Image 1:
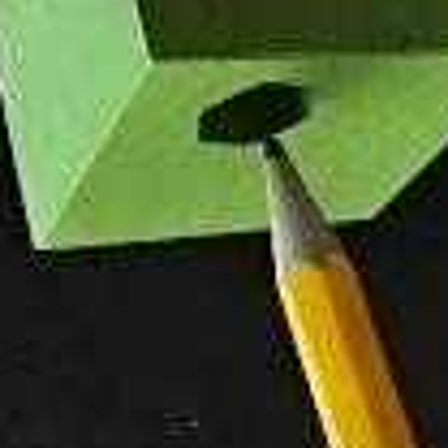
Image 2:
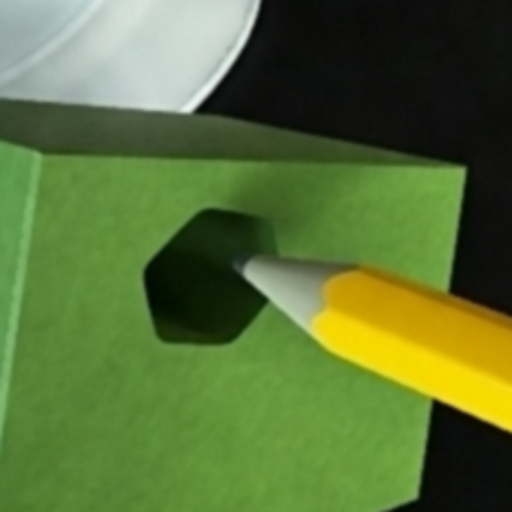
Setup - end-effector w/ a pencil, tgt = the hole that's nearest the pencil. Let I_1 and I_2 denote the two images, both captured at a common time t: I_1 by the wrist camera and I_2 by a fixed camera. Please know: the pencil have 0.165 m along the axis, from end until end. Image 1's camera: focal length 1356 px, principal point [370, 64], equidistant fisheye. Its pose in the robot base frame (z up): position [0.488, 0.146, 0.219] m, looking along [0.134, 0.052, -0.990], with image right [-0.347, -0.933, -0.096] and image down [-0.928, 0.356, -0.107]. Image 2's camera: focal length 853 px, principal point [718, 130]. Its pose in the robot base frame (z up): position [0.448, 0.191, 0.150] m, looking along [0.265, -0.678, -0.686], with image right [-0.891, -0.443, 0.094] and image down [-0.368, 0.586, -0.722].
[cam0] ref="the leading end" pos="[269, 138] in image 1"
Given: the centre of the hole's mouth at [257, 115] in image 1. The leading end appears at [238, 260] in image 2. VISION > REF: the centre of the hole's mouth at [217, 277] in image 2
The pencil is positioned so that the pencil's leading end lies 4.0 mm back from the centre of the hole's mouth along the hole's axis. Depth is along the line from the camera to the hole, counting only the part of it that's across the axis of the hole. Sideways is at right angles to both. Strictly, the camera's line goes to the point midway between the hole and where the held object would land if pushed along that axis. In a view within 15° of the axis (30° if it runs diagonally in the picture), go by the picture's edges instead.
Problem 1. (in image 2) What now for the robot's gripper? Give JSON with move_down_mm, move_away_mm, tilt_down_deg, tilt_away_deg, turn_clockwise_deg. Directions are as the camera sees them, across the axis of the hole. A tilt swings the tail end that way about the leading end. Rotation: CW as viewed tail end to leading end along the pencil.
{"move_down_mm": 2.0, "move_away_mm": 1.7, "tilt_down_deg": -3, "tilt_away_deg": -5, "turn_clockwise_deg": 0}
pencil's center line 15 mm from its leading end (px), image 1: [315, 276]
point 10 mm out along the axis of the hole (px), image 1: [283, 201]
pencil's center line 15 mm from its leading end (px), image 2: [357, 309]
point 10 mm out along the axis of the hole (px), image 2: [286, 301]
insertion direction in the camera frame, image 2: [-0.88, -0.13, 0.46]
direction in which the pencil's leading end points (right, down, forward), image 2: [-0.89, -0.21, 0.40]
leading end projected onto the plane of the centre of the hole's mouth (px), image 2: [212, 252]
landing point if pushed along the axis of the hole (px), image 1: [258, 103]
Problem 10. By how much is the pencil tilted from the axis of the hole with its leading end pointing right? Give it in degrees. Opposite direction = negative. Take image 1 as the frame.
-1
